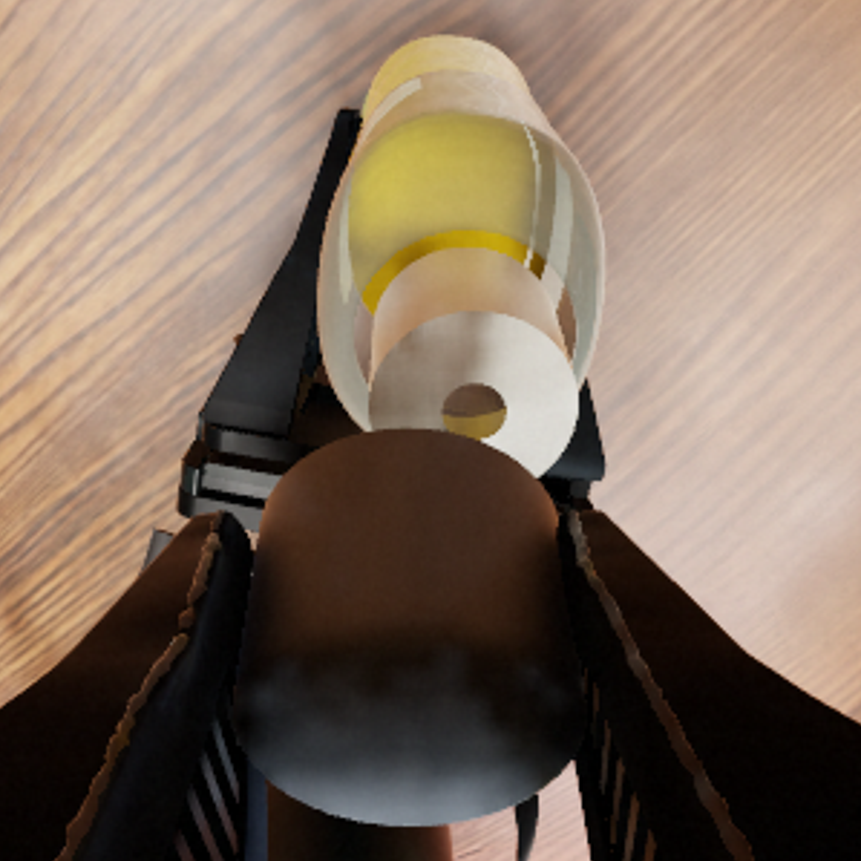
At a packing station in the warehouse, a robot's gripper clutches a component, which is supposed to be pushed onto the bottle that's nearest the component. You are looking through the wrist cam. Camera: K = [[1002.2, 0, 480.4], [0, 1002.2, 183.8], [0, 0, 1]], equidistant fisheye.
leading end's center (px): (410, 547)
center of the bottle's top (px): (474, 412)
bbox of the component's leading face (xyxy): [259, 428, 560, 645]
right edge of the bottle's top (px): (580, 406)
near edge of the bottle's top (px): (471, 313)
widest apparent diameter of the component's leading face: 301 px
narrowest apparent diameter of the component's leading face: 216 px
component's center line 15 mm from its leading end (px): (409, 651)
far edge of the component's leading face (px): (418, 645)
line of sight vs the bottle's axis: 27°
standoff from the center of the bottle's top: 0.0212 m
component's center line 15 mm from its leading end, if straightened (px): (409, 635)
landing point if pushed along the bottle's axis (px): (411, 452)
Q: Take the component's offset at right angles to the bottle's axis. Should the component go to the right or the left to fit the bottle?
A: It should go to the right.
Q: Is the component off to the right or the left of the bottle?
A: It's off to the left.
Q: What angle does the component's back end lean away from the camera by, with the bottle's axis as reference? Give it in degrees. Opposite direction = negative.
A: 9
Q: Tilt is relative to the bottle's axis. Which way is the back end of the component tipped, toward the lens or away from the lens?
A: Away from the lens
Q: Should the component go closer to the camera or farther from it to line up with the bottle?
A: Closer
